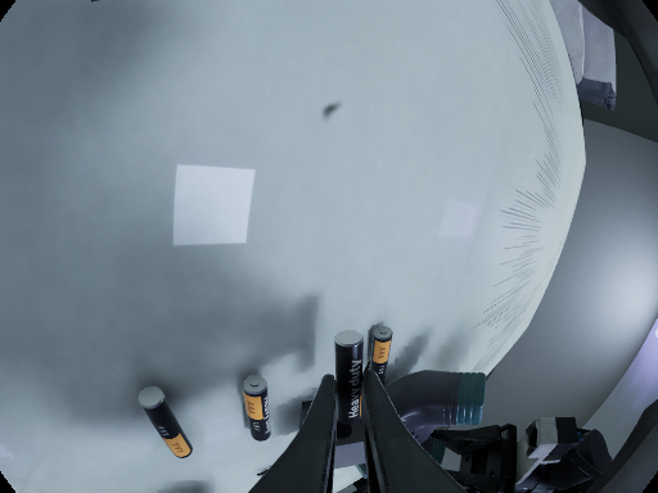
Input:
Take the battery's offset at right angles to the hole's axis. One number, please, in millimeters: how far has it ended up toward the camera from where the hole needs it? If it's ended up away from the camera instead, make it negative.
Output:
+5.1 mm

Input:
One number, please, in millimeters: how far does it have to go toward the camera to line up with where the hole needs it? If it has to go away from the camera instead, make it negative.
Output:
-5.1 mm

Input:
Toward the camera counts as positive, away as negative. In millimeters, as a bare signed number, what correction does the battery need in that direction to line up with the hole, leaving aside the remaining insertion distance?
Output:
-5.1

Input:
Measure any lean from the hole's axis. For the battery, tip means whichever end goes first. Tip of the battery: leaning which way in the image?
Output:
Right

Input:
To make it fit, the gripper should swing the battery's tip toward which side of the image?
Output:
Left

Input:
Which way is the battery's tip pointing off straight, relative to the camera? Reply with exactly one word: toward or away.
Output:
toward
